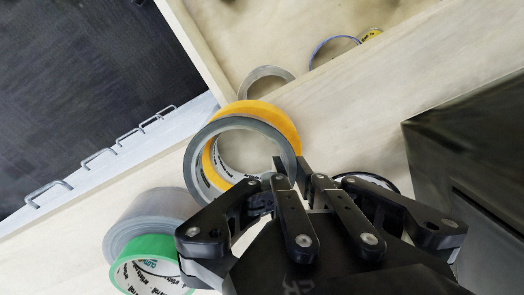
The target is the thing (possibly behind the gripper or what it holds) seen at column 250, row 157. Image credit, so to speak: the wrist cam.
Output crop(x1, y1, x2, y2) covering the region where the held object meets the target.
crop(160, 70, 370, 280)
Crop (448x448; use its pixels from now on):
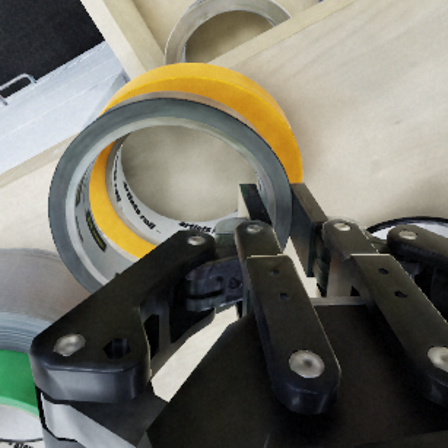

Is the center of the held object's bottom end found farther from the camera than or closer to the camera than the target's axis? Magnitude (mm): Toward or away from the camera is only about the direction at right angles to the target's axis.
Closer, 1.6 mm

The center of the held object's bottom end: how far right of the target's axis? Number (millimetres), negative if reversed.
-7.3

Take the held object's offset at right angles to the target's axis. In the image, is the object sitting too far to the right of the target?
No

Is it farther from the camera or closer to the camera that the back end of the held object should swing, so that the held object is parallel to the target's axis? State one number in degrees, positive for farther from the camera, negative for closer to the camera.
10

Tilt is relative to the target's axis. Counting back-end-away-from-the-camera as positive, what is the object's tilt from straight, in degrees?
-10 degrees
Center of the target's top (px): [192, 185]
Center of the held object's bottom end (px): [175, 197]
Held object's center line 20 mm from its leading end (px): [172, 215]
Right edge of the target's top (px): [301, 194]
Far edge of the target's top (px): [183, 271]
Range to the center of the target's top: 19.7 cm
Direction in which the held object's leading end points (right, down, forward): [-0.06, -0.29, 0.95]
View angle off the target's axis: 30°
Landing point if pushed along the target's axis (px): [176, 181]
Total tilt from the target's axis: 10°
